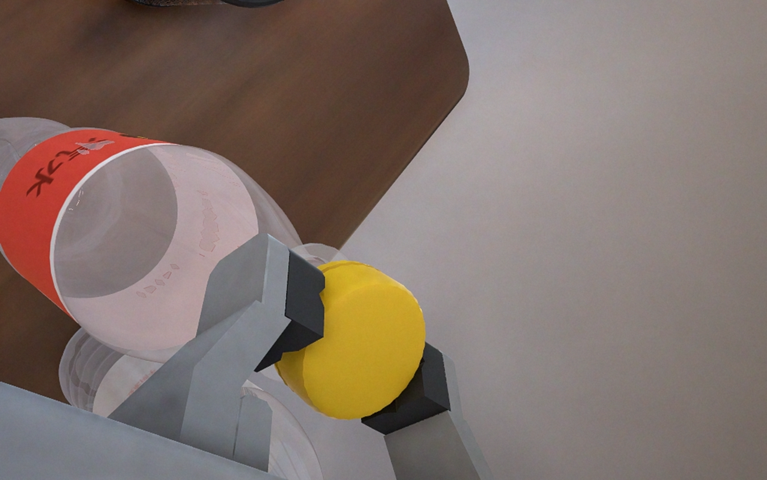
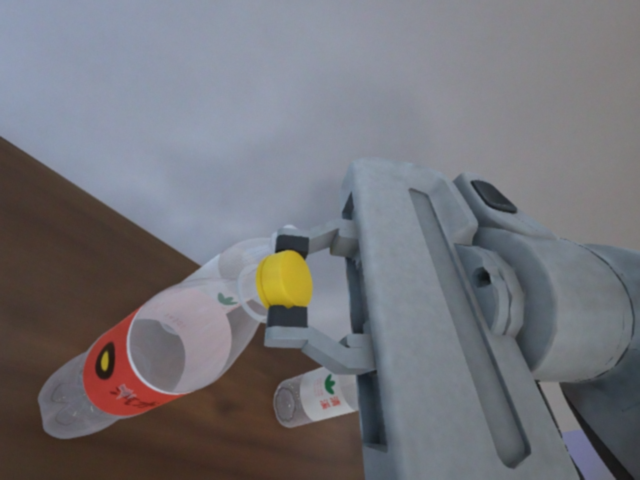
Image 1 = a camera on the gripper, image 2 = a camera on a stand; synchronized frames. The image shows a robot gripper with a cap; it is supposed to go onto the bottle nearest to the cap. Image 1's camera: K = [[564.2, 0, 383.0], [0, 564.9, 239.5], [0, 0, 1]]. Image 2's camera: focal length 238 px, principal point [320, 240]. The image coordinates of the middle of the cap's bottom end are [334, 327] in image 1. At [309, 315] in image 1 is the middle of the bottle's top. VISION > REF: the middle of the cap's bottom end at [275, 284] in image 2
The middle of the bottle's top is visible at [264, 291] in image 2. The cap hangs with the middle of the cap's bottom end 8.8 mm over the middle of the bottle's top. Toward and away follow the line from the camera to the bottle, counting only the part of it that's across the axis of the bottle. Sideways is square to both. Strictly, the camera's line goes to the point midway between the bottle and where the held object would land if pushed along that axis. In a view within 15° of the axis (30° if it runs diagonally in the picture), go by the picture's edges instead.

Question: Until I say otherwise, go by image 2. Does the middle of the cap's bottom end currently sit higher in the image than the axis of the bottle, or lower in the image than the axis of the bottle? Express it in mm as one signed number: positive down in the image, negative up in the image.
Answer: 0.1
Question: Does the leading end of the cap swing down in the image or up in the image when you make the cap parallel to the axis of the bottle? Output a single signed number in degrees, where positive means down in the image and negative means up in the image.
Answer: 12
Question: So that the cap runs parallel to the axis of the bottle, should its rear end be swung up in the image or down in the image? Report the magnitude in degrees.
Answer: up, 12 deg
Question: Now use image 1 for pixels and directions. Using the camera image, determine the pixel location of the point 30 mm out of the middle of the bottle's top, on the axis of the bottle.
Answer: [406, 361]
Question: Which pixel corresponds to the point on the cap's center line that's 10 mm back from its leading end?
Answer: [358, 345]
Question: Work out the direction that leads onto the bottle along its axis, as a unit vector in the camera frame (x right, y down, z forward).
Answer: [-0.72, -0.21, 0.67]
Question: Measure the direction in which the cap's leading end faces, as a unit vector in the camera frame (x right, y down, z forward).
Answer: [-0.55, -0.24, 0.80]
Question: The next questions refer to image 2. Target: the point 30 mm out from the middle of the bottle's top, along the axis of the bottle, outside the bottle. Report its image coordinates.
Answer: [306, 266]
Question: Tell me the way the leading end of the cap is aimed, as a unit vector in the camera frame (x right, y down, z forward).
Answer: [-0.88, 0.29, 0.38]
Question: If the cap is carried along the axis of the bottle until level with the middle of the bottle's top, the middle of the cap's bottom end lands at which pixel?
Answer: [264, 291]
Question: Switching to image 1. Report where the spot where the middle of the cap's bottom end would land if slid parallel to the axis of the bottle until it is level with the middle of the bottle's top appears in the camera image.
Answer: [309, 315]
